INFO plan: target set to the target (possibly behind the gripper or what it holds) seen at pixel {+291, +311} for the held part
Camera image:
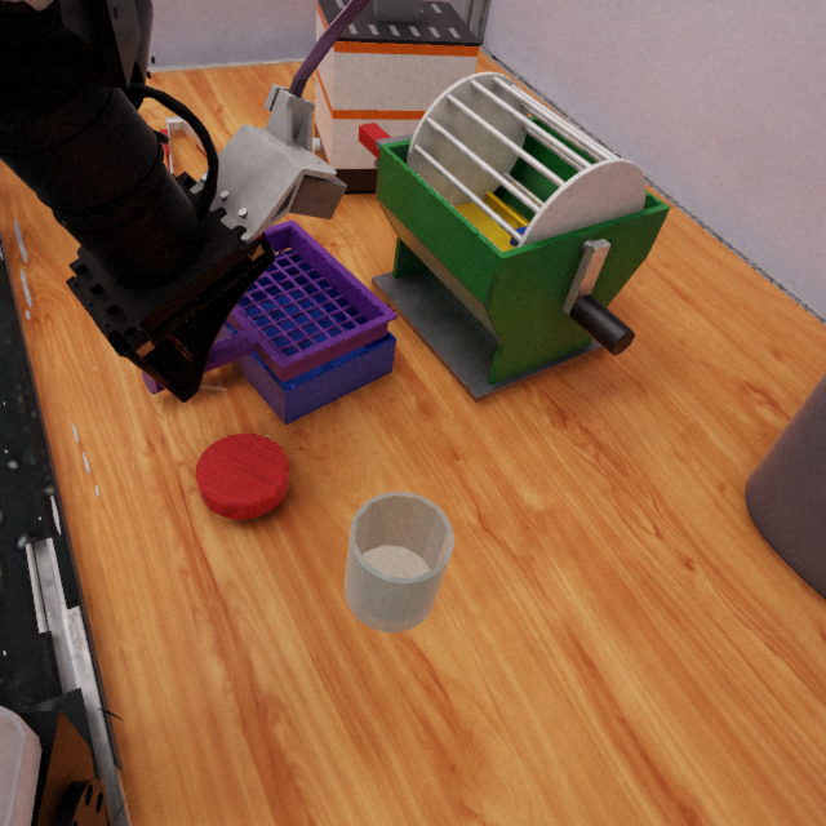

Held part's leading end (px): [287, 307]
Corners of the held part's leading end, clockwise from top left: [189, 279], [291, 245], [386, 335], [282, 383]
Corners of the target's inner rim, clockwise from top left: [193, 285], [296, 249], [392, 338], [286, 387]
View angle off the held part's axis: 49°
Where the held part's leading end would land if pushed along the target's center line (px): [287, 315]
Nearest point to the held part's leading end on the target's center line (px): [291, 302]
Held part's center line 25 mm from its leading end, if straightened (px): [286, 281]

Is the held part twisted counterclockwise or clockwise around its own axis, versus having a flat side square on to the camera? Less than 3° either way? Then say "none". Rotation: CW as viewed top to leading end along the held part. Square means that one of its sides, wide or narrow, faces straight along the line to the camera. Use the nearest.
Counterclockwise

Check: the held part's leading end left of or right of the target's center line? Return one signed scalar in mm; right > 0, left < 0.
-3.4
